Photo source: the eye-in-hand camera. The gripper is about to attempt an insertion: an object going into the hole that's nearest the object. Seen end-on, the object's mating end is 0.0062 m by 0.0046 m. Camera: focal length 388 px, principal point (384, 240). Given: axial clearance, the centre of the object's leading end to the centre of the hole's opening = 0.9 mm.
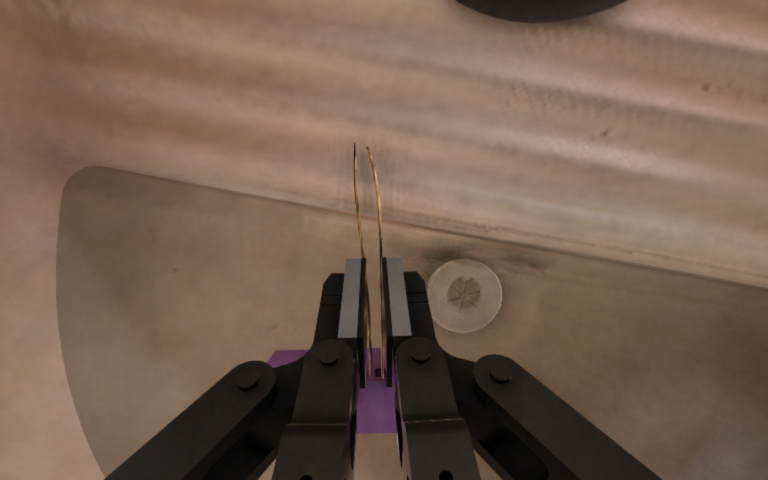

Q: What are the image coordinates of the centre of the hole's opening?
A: (384, 372)
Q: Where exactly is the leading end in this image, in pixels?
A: (376, 376)
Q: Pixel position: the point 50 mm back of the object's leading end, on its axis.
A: (369, 243)
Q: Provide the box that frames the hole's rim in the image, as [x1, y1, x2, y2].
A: [374, 368, 395, 376]
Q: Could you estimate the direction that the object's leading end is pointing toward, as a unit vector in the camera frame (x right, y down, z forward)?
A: [0.05, 0.99, 0.13]
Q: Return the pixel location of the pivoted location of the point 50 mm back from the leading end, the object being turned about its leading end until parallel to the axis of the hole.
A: (371, 243)
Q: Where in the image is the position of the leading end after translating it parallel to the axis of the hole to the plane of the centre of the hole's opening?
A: (376, 378)
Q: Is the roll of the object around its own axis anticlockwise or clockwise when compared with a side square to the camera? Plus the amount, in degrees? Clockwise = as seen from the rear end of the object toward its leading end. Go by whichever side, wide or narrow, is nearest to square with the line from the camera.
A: Can't tell exactly from this view: somewhere between 17° clockwise and 12° anticlockwise. A closer look or another angle would help.
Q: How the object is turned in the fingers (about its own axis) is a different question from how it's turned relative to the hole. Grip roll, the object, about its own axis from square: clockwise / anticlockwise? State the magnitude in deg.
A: Can't tell exactly from this view: somewhere between 19° clockwise and 10° anticlockwise. I'd look again from closer, or from another side.
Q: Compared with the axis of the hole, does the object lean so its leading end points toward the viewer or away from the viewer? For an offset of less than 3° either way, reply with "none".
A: none
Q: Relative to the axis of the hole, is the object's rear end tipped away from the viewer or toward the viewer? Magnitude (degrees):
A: away, 1°
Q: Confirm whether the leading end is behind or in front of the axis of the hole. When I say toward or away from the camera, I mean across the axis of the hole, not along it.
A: in front
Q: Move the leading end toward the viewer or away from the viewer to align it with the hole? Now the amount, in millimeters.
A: away, 4.5 mm
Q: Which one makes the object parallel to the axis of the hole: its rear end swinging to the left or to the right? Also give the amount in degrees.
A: right, 1°
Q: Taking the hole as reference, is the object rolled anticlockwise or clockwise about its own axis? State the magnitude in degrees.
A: Can't tell exactly from this view: probably between 16° clockwise and 13° anticlockwise. A closer look or another angle would help.
